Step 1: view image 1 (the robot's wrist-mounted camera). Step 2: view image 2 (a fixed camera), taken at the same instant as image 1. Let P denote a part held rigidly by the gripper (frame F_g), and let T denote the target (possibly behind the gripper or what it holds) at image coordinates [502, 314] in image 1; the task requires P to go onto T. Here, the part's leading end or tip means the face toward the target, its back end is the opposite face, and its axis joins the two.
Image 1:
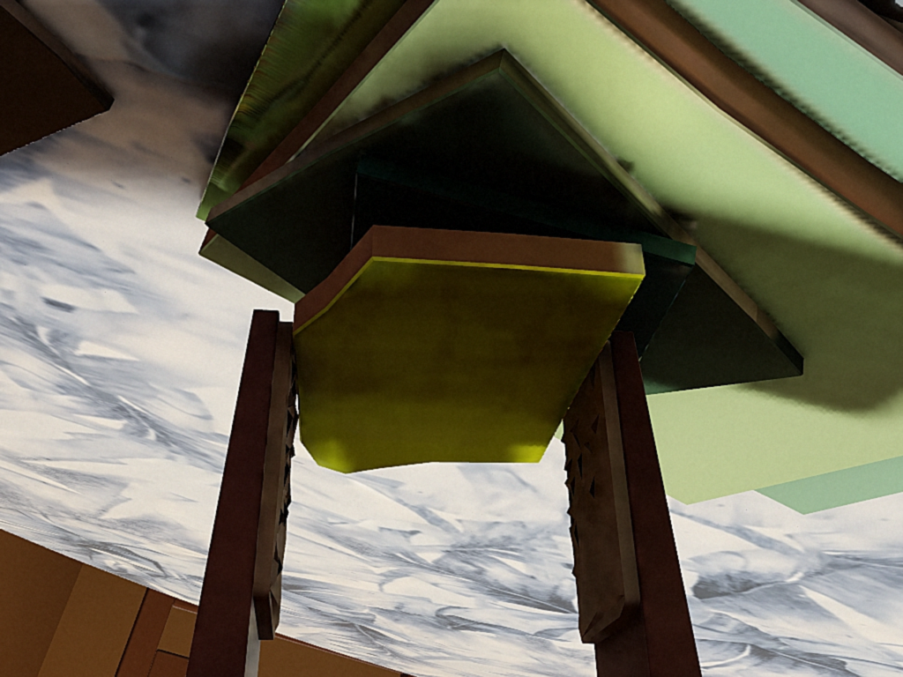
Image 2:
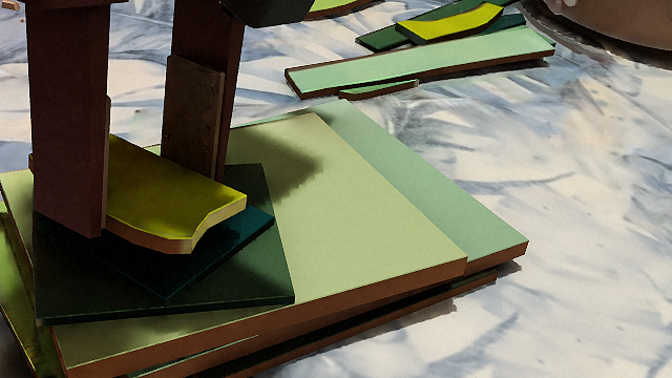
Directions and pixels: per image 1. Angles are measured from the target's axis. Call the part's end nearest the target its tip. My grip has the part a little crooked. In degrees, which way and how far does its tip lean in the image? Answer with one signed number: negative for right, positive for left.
13°

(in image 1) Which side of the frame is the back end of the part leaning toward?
Right

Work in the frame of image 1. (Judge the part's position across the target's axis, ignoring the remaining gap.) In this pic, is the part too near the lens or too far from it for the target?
Too near

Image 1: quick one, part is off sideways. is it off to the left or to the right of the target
to the left

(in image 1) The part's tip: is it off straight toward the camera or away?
Away, by 3°.
